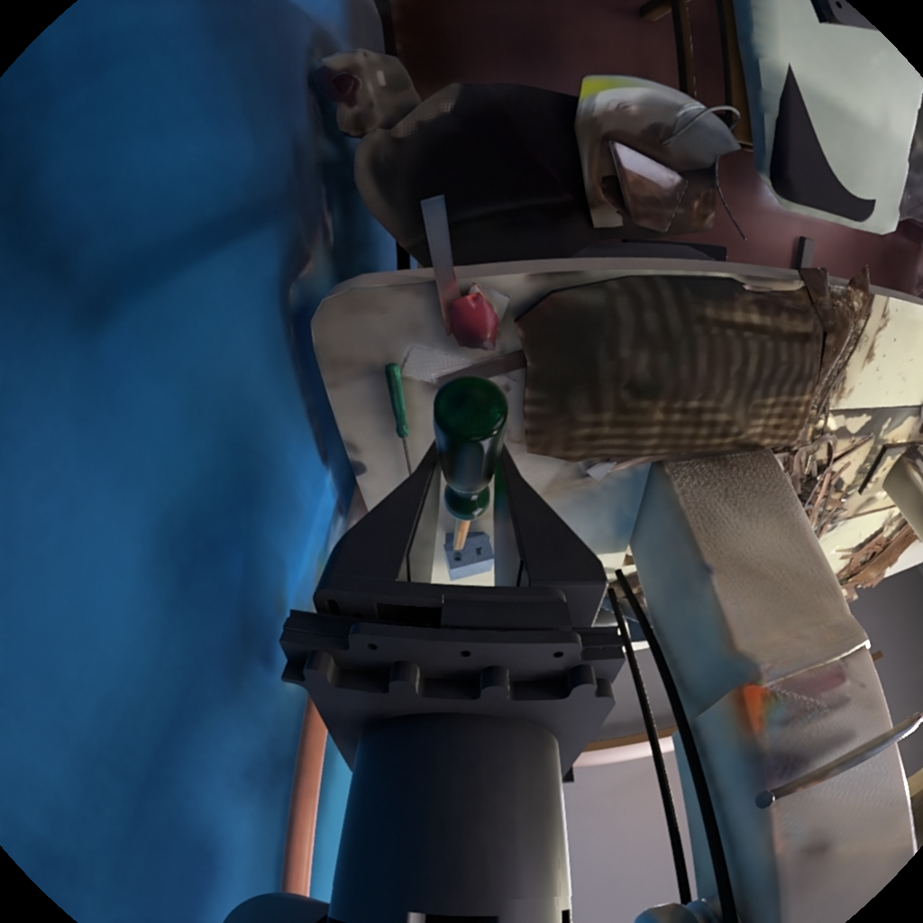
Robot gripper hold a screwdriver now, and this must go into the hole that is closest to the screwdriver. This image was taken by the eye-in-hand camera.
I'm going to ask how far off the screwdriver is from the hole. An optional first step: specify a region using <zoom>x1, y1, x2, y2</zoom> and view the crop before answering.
<zoom>410, 490, 510, 590</zoom>
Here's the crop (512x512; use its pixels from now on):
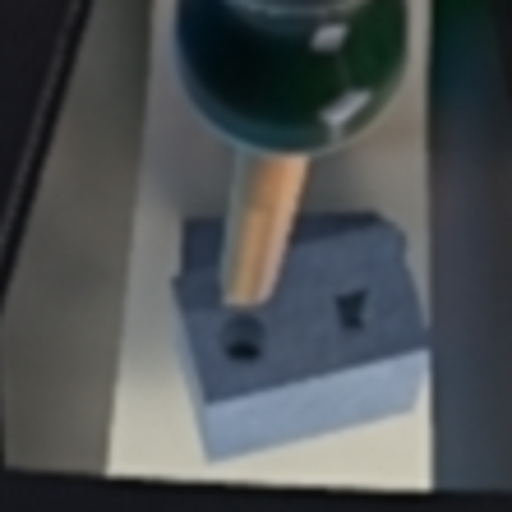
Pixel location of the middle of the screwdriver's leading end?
(243, 299)
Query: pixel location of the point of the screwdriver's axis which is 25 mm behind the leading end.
(245, 261)
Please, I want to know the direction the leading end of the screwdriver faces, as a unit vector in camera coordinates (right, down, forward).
[-0.02, 0.41, 0.91]
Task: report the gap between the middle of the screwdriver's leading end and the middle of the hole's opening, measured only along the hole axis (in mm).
1.2
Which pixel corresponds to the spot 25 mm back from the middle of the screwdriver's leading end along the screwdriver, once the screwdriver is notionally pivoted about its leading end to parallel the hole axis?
(245, 246)
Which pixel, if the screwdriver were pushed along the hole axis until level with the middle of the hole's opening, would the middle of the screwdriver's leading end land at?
(243, 301)
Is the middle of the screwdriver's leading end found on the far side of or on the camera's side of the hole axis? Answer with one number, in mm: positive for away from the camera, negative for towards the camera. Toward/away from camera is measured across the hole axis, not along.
5.5
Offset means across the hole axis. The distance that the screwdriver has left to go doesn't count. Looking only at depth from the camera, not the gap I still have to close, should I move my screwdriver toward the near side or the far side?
Toward the near side.
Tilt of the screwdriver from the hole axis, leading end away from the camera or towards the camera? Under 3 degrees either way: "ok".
Away
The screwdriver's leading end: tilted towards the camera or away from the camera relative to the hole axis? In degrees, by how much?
5 degrees away
